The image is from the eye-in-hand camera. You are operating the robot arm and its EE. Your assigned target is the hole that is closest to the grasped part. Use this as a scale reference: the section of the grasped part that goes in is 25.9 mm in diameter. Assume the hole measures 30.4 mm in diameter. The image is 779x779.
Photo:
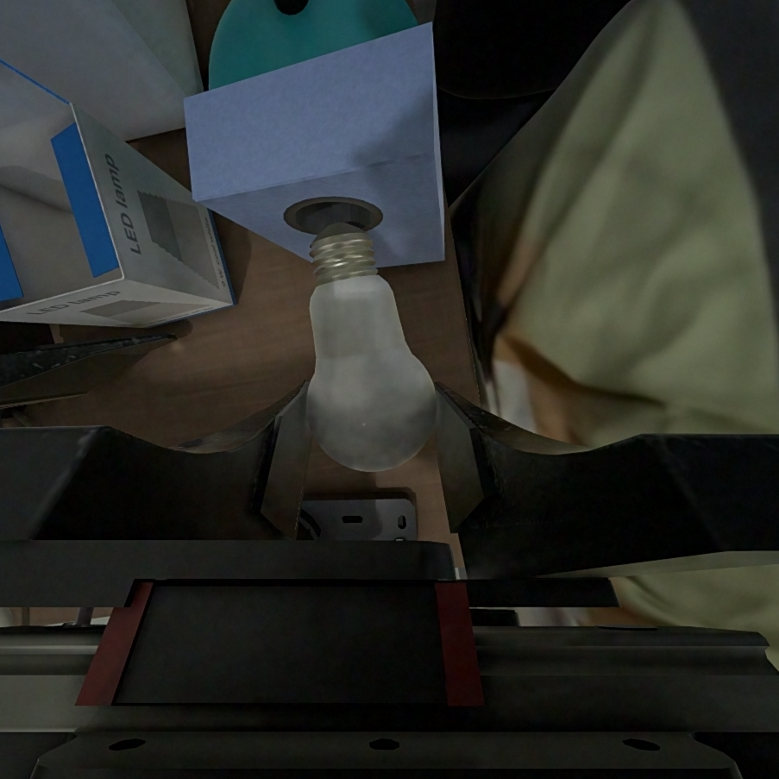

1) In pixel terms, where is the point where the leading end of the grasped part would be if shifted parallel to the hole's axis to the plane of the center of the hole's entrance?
(336, 221)
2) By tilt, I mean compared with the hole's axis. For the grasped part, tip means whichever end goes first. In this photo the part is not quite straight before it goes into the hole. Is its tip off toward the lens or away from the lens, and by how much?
Toward the lens, 6°
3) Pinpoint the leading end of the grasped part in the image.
(336, 225)
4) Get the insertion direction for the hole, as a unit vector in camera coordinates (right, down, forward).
[-0.04, -0.99, -0.10]
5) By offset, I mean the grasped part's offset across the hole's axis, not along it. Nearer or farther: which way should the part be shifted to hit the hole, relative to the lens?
Nearer
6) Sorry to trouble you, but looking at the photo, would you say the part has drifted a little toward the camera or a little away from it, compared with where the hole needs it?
away
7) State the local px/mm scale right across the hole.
2.6
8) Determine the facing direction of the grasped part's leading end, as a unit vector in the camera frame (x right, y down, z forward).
[-0.18, -0.96, -0.21]
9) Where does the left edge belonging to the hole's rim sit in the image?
(293, 219)
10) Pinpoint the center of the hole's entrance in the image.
(334, 219)
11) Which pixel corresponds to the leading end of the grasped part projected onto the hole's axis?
(334, 224)
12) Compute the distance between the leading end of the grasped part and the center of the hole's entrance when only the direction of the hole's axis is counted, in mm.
1.8 mm
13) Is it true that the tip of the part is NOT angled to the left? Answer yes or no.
no
